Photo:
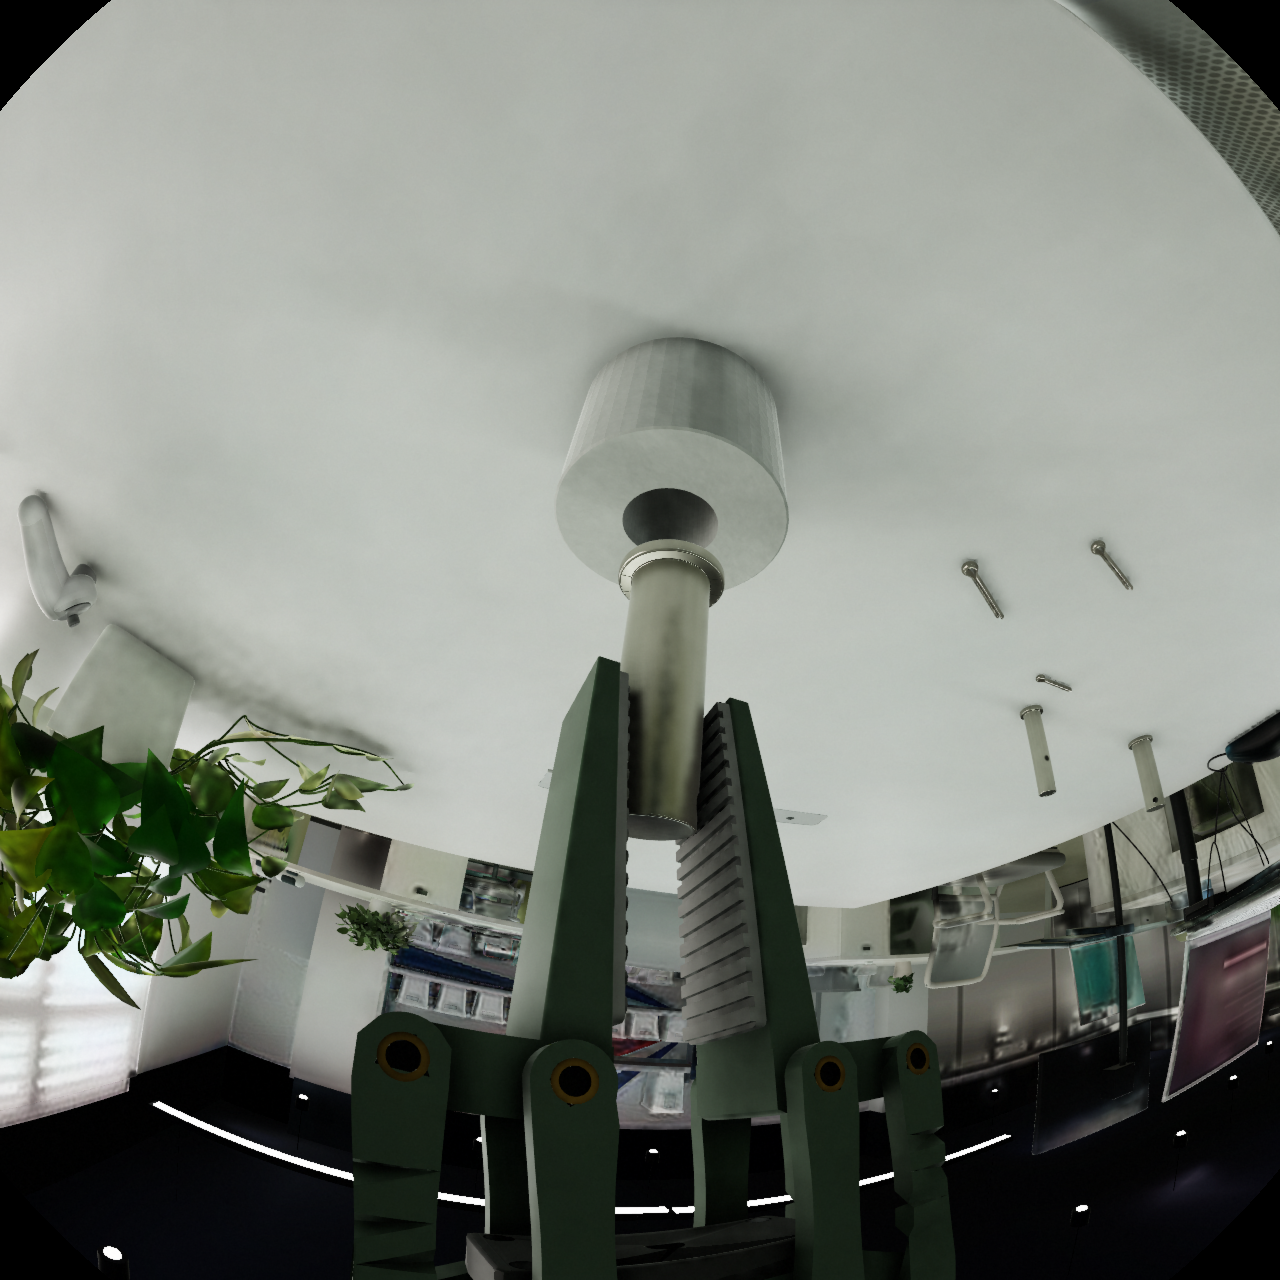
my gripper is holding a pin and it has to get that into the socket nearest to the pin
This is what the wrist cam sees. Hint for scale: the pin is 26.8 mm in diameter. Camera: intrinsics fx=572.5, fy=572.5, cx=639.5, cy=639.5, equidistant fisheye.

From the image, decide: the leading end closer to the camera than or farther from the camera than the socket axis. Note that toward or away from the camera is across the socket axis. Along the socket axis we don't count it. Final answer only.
closer
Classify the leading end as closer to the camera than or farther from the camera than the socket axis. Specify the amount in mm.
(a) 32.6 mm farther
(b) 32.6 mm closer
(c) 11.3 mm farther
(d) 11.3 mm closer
d
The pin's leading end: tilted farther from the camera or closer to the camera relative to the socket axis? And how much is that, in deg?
0°
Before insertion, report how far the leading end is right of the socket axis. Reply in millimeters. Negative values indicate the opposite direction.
1.8
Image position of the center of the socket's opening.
(670, 524)
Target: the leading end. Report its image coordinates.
(671, 574)
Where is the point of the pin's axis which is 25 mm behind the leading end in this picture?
(664, 657)
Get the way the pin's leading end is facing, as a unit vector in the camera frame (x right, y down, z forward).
[0.10, -0.82, 0.56]
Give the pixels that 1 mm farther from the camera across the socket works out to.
2.3
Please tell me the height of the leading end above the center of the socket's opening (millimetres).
29.7
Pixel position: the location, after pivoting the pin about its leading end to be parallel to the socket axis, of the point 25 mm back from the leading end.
(663, 657)
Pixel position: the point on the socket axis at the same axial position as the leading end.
(662, 601)
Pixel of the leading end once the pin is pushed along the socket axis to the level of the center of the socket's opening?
(679, 497)
